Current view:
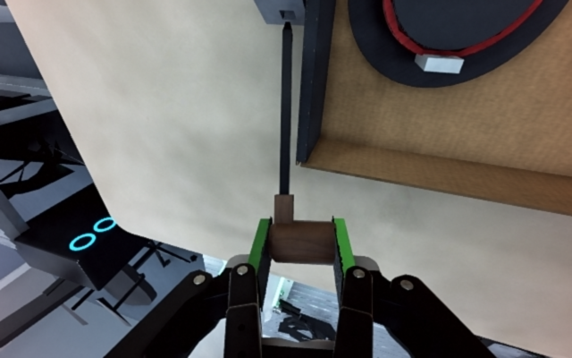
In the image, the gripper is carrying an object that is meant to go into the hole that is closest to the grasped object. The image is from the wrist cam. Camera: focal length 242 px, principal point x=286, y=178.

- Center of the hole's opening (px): x=288, y=15
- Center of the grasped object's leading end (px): x=287, y=22
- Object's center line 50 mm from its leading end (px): x=286, y=103
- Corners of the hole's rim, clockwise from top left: x=278, y=10, x=293, y=10, x=296, y=20, x=282, y=19
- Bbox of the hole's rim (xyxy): [278, 10, 296, 20]
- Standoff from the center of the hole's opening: 3.0 mm
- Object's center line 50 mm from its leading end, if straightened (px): x=274, y=104
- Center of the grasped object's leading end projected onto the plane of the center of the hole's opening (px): x=288, y=17
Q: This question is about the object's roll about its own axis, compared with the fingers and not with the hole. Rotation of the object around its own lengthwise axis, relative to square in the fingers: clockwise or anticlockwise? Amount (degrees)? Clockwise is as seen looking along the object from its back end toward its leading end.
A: Can't tell exactly from this view: somewhere between 13 degrees clockwise and 27 degrees anticlockwise. I'd look again from closer, or from another side.
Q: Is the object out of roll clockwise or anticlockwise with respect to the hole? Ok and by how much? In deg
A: Hard to tell from this view: probably between 39 degrees clockwise and 1 degree anticlockwise. I'd look again from closer, or from another side.
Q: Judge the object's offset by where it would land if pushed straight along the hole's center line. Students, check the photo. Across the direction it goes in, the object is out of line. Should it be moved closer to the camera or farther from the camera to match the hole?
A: Closer
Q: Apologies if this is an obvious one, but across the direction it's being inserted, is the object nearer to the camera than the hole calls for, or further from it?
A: further
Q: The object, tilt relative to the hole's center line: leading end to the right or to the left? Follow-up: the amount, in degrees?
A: Left, 8 degrees
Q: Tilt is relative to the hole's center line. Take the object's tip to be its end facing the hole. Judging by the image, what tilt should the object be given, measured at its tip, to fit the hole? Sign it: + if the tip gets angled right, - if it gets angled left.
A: 8°
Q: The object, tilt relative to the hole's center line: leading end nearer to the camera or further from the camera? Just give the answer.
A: Further
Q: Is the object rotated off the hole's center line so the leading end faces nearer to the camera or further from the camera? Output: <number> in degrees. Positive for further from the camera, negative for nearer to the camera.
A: 6
